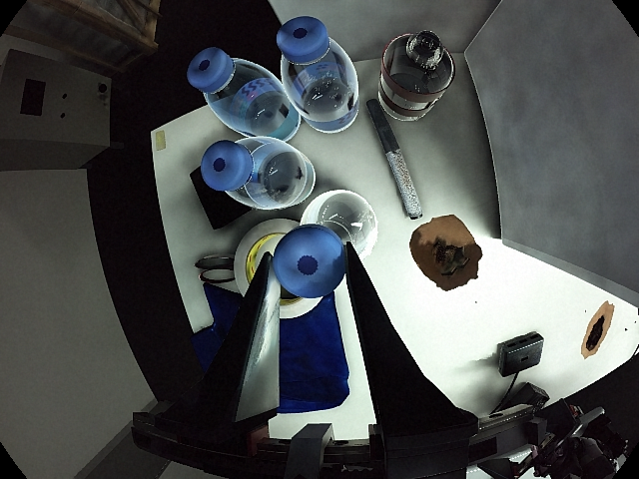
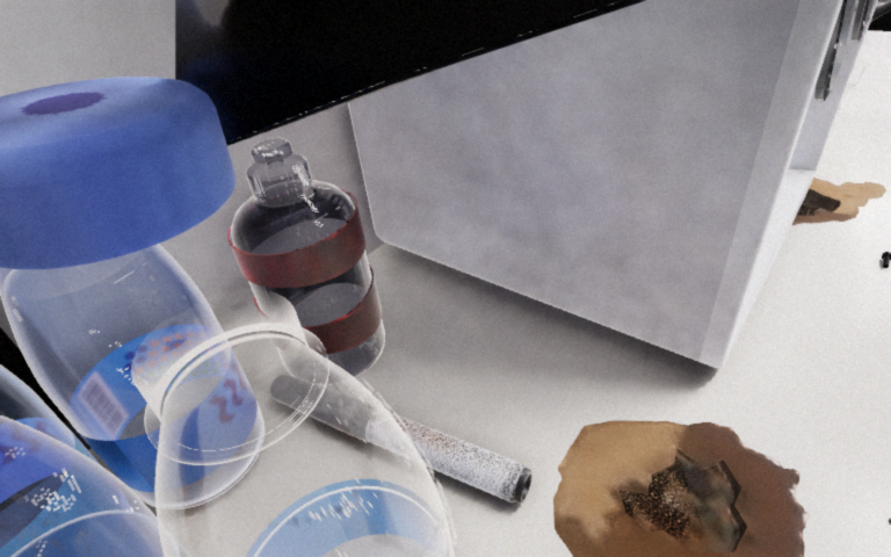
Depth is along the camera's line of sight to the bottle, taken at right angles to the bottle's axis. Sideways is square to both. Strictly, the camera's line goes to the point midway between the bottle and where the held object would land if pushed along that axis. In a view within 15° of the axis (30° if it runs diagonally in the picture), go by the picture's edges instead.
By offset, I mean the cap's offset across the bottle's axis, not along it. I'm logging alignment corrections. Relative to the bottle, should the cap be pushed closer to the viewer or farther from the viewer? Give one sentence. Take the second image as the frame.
It should be pushed farther from the viewer.
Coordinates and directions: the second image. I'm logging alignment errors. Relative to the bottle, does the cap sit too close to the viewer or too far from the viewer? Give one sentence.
It sits too close to the viewer.
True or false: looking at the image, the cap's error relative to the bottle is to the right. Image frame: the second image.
False
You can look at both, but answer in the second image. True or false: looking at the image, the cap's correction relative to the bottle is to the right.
True
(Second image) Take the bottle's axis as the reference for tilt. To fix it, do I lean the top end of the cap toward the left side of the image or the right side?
Left side
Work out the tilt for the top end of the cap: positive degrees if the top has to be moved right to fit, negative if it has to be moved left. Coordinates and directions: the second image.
-4°
